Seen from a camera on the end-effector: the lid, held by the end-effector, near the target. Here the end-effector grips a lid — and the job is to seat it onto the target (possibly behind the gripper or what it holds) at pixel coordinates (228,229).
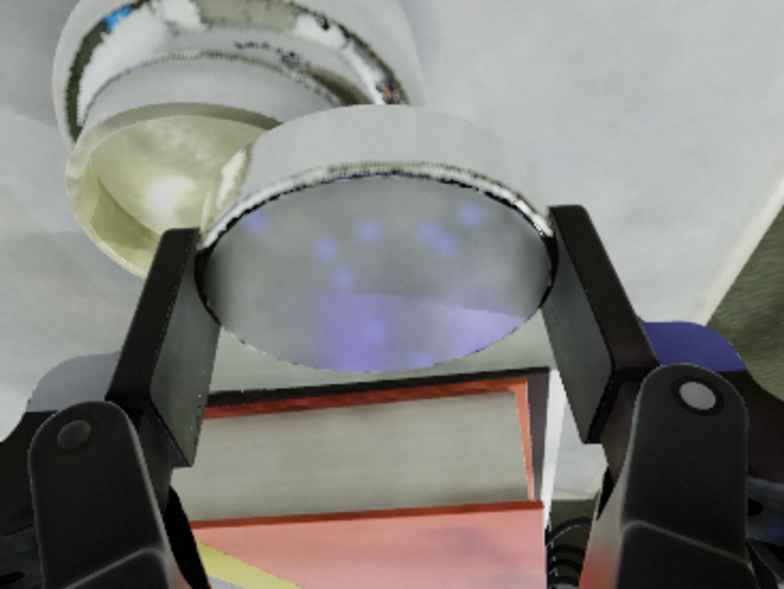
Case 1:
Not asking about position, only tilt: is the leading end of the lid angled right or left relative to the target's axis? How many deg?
left, 4 deg
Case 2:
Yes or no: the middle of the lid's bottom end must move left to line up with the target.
yes
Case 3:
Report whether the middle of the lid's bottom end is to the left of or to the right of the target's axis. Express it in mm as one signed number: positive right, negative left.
28.4
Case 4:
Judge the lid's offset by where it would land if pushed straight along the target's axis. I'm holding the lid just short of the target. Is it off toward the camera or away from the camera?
It's off toward the camera.
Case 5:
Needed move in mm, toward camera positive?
-9.7 mm
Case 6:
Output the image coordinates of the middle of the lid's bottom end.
(375, 238)
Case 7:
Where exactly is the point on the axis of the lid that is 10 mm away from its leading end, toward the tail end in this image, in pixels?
(377, 282)
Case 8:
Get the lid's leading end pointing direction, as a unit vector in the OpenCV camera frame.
[-0.04, -0.82, 0.58]
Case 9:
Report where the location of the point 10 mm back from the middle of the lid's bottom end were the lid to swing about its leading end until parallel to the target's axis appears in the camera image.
(373, 282)
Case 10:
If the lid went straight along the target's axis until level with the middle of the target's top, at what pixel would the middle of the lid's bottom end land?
(376, 220)
